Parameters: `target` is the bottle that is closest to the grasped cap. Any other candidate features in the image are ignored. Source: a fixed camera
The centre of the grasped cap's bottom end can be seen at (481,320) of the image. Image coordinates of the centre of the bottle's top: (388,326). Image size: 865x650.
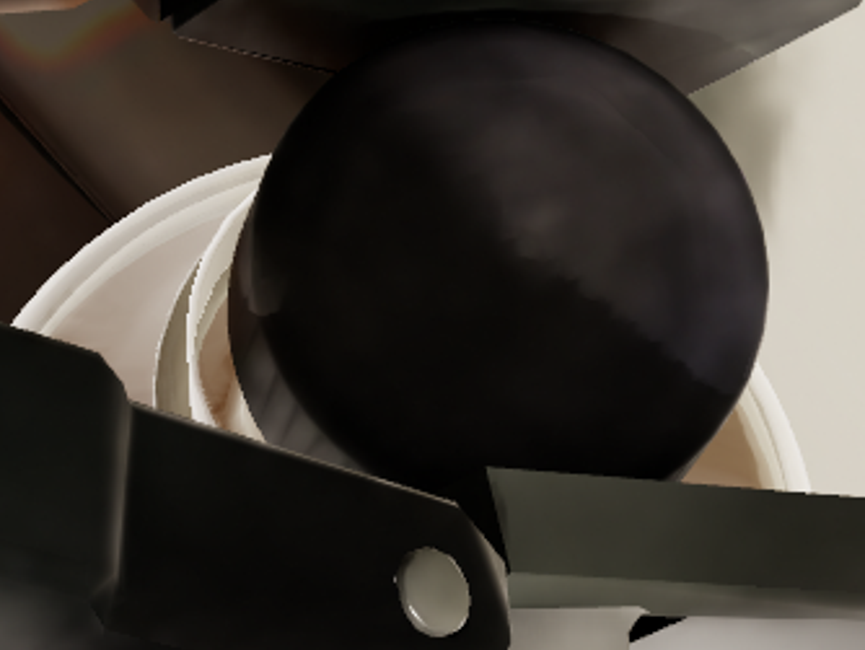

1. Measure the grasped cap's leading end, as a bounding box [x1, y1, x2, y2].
[226, 80, 730, 569]
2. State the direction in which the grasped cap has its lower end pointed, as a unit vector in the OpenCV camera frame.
[-0.16, 0.24, 0.96]
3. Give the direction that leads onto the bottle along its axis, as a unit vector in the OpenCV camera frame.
[-0.03, 0.25, 0.97]
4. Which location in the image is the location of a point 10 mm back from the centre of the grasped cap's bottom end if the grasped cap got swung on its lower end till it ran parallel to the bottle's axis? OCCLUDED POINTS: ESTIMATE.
(488,265)
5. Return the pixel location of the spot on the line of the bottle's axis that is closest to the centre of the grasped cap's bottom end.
(390,295)
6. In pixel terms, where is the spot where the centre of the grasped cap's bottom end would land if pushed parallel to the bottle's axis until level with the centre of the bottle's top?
(477,350)
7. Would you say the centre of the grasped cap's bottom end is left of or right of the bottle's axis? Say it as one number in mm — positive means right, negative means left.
5
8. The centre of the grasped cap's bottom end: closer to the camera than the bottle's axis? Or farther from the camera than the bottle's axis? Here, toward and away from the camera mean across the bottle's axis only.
Closer
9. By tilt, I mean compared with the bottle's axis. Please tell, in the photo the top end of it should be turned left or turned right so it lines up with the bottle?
left
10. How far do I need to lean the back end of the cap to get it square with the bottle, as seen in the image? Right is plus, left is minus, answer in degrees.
-7°
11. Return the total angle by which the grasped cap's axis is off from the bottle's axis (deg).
7 deg
